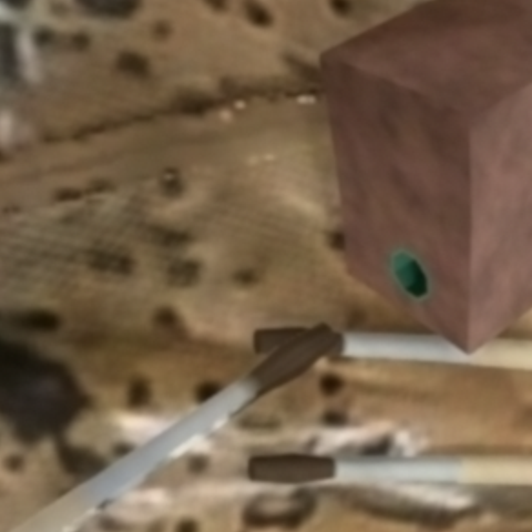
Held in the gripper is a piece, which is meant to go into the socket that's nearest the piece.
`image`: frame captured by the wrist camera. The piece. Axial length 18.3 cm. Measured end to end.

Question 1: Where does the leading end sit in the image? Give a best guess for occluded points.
(327, 334)
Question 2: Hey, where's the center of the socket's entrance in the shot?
(410, 275)
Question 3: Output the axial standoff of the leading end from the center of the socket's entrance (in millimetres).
12.7
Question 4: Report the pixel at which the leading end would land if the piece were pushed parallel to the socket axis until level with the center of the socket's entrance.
(385, 295)
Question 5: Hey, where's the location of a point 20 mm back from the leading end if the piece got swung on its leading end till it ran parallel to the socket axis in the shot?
(226, 401)
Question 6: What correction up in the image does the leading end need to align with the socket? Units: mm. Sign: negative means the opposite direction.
+0.3
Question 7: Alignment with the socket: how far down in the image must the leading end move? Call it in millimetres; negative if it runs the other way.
-0.3
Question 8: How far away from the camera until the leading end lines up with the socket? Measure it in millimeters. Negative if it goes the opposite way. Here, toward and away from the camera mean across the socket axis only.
-8.9
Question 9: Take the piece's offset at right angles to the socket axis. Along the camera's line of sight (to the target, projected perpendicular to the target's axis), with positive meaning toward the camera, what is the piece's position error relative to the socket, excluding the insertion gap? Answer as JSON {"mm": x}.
{"mm": -8.9}
